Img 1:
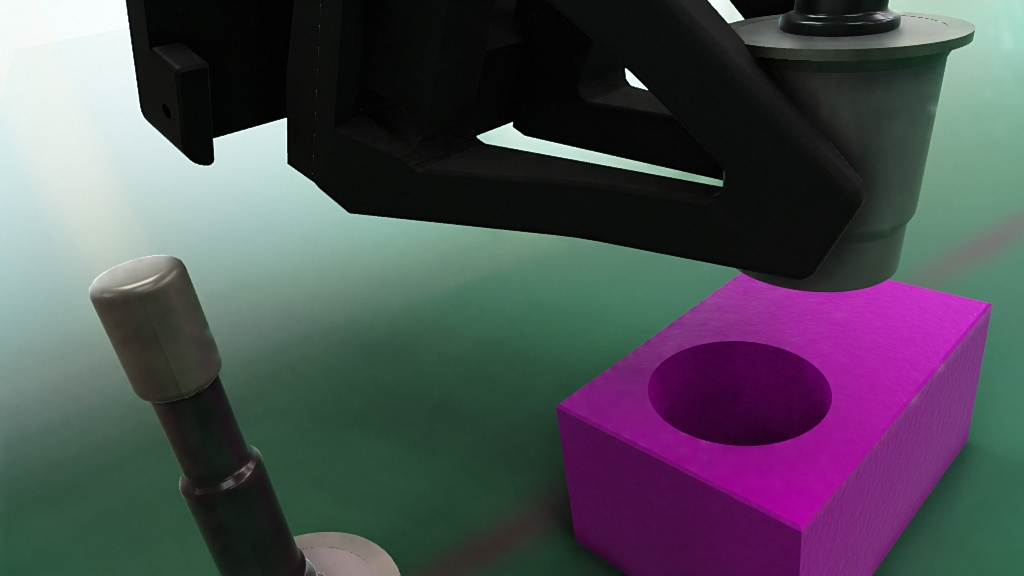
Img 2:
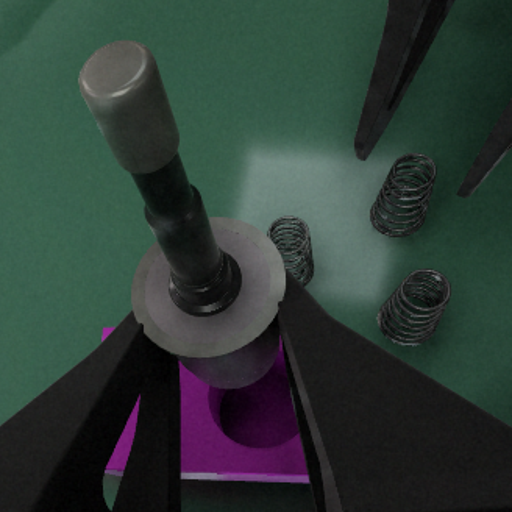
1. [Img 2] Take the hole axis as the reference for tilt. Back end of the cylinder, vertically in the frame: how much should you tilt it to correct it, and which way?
3°, down
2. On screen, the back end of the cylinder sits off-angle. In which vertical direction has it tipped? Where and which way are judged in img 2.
Up
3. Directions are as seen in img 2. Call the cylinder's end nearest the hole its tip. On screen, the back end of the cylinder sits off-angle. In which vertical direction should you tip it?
Down
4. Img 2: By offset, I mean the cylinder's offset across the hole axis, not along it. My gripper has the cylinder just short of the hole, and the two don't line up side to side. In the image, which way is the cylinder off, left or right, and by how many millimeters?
Left, 5.5 mm
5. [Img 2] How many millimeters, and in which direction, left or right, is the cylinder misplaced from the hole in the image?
5.5 mm, left
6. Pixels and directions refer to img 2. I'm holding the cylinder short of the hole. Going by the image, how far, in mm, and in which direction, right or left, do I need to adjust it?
5.5 mm, right
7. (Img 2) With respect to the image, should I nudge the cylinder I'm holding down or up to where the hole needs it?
down
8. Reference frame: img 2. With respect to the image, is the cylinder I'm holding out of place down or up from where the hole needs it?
up
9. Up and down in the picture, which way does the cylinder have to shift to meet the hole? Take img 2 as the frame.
Down
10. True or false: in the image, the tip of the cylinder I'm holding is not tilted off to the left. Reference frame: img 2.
True
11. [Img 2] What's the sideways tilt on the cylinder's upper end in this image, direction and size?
Left, 3°
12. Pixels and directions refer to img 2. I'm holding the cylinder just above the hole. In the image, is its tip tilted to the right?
Yes
